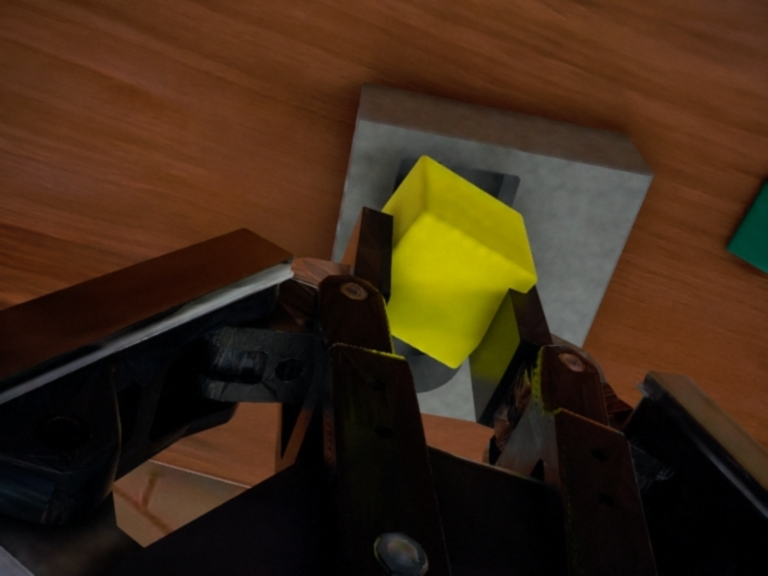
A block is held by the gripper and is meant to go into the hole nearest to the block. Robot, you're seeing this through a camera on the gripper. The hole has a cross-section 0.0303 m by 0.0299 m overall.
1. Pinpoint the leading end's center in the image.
(438, 229)
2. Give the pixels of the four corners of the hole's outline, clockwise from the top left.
(401, 153), (521, 176), (488, 280), (377, 260)
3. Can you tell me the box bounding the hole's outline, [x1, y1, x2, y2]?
[377, 153, 521, 280]
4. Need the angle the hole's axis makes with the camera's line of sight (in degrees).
27.2
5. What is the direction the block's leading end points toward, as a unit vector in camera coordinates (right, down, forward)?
[0.04, -0.53, 0.84]
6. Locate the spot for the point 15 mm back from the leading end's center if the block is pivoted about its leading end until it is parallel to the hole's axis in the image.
(441, 260)
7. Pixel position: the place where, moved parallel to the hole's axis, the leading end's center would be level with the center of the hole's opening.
(437, 212)
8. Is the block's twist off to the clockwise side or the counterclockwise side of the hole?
clockwise
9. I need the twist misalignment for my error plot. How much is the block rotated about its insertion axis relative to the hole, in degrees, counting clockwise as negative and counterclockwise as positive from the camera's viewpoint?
-22.2°
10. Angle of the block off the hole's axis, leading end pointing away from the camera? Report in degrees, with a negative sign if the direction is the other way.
0.0
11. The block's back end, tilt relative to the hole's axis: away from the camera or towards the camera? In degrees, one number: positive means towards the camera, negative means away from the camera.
0.0
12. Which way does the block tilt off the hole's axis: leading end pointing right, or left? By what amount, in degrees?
1.0 degrees right
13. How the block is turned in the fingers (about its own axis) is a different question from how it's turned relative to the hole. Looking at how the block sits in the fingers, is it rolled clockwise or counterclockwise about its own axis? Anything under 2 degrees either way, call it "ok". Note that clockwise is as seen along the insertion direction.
Clockwise
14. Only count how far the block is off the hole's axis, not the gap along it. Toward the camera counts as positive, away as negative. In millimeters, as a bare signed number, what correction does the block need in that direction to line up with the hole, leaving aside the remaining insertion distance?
-2.4
